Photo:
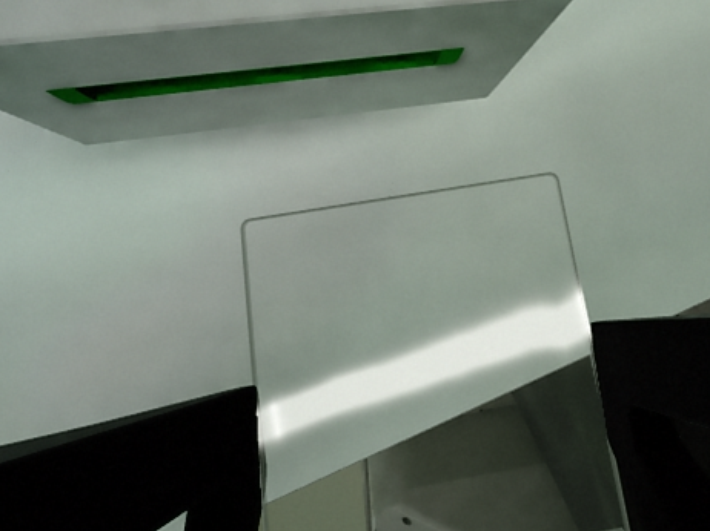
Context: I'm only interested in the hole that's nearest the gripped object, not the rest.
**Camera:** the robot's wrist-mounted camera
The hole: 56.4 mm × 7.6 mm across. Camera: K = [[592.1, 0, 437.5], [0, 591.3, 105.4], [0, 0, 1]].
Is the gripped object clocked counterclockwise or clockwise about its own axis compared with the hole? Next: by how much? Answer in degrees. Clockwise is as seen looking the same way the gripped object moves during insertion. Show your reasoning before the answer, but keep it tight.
Across its leading end, its midline runs from (243, 219) to (554, 171)
Matched to the hole, that would run from (238, 218) to (549, 174)
So it's rolled about 7° counterclockwise
So: counterclockwise, 7 deg
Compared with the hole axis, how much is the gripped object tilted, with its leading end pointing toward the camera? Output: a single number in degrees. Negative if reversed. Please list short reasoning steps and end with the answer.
If it were straight, the gripped object would be seen about 85° from end-on
It's seen about 85° from end-on
Its tail end leans 85 - 85 = 0°
So: 0
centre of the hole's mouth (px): (270, 75)
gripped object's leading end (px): (400, 195)
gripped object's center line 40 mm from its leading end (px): (439, 473)
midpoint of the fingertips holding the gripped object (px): (429, 397)
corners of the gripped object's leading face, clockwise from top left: (241, 219), (555, 171), (553, 172), (244, 219)
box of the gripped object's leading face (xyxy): [241, 171, 555, 219]
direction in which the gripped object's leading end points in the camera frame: [-0.15, -0.96, 0.22]
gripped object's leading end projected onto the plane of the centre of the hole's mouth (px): (381, 60)
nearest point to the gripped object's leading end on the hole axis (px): (283, 213)
